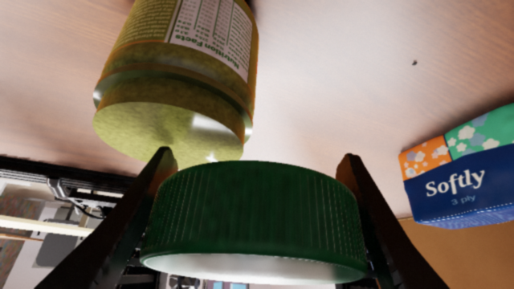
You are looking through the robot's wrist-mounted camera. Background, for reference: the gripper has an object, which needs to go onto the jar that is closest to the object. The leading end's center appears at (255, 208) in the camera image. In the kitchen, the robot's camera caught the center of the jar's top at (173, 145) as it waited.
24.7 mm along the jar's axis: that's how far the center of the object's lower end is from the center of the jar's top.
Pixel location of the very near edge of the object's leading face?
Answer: (287, 163)
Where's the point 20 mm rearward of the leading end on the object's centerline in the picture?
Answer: (252, 273)
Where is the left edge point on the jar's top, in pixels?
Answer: (96, 134)
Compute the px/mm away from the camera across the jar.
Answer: 1.0
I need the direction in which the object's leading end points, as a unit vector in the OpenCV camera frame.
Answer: [0.05, -0.82, 0.58]
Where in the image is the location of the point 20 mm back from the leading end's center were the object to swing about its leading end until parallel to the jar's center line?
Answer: (251, 273)
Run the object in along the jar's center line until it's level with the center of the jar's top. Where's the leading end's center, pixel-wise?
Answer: (259, 146)
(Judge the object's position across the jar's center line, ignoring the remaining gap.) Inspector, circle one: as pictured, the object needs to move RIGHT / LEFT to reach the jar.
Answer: Left
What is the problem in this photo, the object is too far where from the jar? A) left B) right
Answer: B
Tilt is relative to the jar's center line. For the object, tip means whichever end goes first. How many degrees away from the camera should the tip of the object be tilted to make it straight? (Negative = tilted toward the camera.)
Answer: -8.0°
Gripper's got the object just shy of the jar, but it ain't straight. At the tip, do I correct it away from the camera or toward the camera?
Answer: Toward
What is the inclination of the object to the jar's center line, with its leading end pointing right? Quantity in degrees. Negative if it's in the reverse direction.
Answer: +1.4
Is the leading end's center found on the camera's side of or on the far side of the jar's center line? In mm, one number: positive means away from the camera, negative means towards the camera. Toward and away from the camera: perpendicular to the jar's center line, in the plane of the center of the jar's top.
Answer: -12.0
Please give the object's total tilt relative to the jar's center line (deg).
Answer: 8.1°
